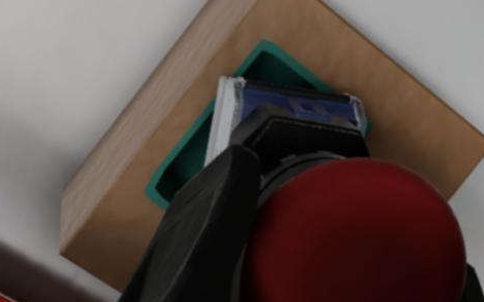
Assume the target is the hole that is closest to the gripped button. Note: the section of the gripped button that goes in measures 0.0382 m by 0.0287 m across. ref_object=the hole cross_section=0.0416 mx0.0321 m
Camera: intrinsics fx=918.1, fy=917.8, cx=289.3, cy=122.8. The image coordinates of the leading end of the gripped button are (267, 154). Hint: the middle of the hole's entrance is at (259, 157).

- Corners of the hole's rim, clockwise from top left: (262, 45), (366, 126), (257, 263), (149, 189)
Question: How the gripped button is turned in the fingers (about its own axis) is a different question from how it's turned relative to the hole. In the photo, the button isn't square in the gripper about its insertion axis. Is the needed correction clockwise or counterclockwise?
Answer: Clockwise
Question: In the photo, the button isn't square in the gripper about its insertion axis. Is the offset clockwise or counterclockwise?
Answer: Counterclockwise
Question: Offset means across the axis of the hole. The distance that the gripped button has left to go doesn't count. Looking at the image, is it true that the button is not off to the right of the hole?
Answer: No
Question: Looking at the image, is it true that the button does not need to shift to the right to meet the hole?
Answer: Yes
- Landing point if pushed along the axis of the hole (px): (265, 151)
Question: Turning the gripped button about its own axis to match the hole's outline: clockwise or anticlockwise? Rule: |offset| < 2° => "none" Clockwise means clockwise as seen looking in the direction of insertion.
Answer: Clockwise
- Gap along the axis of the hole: 2.5 mm
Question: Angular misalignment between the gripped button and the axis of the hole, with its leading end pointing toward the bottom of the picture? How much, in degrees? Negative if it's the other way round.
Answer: 0
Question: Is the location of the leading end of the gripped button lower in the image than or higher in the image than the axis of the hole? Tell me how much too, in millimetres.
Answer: Higher, 1.4 mm
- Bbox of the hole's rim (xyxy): [149, 45, 366, 263]
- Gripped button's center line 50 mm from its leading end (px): (322, 230)
